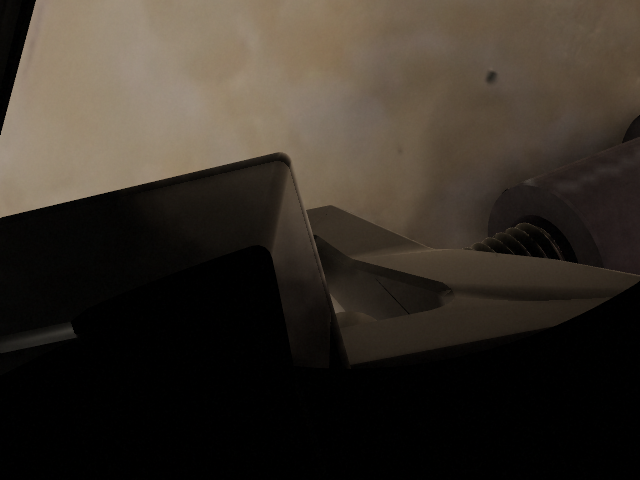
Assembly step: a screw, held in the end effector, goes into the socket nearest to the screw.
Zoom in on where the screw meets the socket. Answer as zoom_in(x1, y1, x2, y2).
zoom_in(380, 90, 640, 350)
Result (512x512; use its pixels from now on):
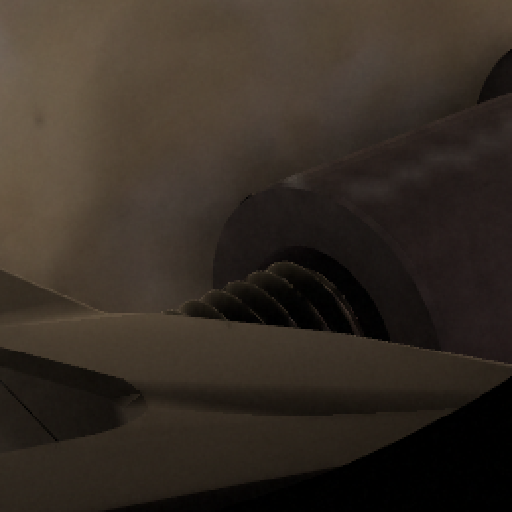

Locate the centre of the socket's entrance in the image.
(318, 340)

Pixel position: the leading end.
(330, 331)

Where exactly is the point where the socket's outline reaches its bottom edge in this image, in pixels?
(363, 431)

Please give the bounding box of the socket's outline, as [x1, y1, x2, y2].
[250, 245, 395, 432]

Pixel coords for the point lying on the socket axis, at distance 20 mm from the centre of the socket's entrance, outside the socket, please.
(138, 420)

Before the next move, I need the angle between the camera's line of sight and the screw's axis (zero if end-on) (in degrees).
66

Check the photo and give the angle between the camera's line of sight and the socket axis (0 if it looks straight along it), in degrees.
52

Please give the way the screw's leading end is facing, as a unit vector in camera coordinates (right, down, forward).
[0.91, -0.38, 0.15]

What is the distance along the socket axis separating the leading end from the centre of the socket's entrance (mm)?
6.9

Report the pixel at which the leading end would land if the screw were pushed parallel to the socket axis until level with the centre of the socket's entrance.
(393, 303)

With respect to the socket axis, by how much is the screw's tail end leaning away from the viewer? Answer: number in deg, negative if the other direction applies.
14

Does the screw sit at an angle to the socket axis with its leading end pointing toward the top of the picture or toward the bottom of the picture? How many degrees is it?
0°

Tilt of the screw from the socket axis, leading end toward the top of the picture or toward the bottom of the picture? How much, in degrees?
0°

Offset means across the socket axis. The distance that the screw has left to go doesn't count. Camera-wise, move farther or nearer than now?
Farther

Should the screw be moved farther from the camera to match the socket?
Yes
